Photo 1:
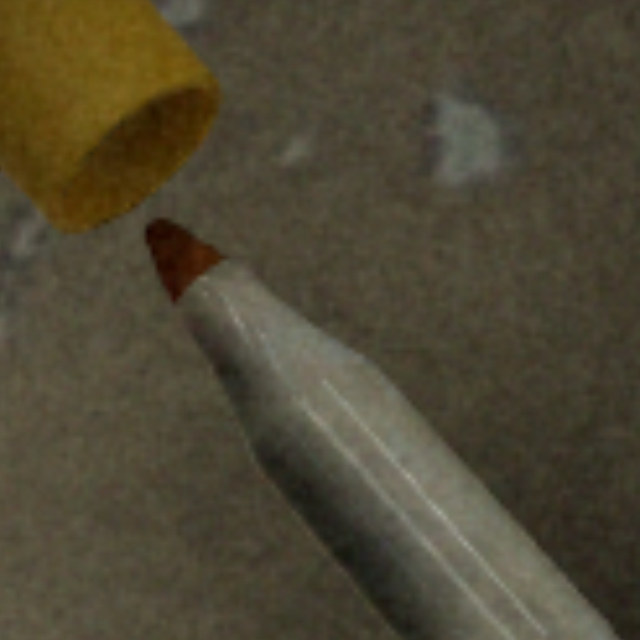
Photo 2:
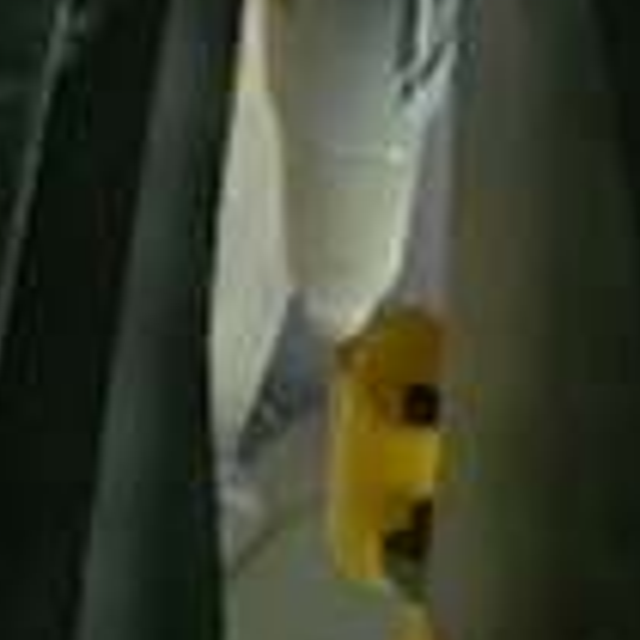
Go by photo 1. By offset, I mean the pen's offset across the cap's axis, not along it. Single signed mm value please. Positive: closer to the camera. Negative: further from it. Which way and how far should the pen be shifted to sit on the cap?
6
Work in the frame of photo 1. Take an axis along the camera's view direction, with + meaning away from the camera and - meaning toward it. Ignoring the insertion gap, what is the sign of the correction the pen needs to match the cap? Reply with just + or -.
-
